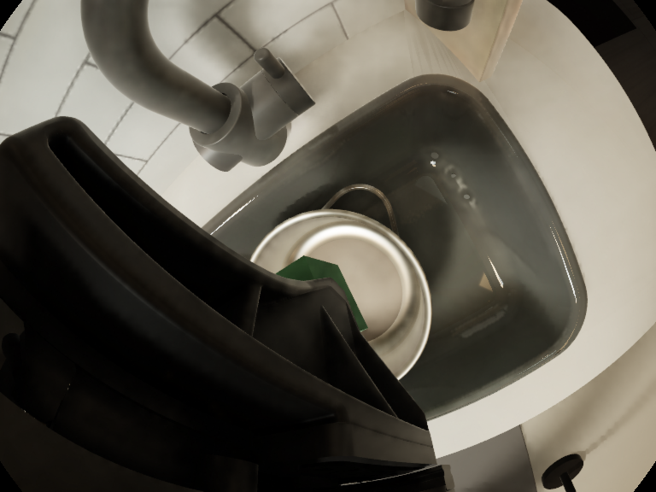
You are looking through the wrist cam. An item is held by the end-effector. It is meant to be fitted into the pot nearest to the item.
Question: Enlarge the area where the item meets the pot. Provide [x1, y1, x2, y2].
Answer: [190, 80, 560, 450]
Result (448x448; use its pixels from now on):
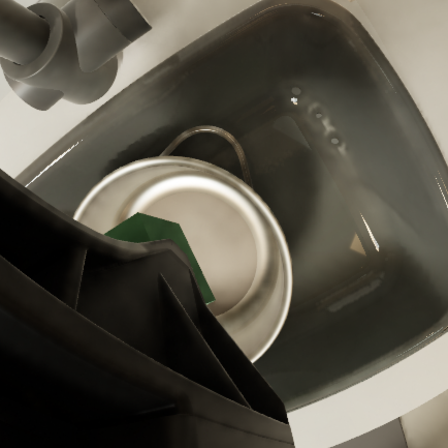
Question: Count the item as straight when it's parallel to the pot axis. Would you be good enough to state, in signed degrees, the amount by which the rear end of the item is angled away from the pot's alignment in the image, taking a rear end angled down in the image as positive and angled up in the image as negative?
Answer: -13.3°
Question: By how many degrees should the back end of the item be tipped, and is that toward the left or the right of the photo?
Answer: 8.1°, toward the right.
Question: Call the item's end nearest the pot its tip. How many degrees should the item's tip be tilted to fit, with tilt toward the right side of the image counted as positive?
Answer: -8.1°
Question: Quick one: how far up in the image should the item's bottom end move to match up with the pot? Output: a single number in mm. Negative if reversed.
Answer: -7.5
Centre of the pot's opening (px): (166, 282)
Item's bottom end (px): (172, 274)
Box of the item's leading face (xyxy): [134, 223, 216, 323]
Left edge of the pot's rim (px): (67, 270)
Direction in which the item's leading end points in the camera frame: [0.43, 0.17, 0.89]
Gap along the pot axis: 9.0 mm
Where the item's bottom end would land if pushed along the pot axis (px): (178, 268)
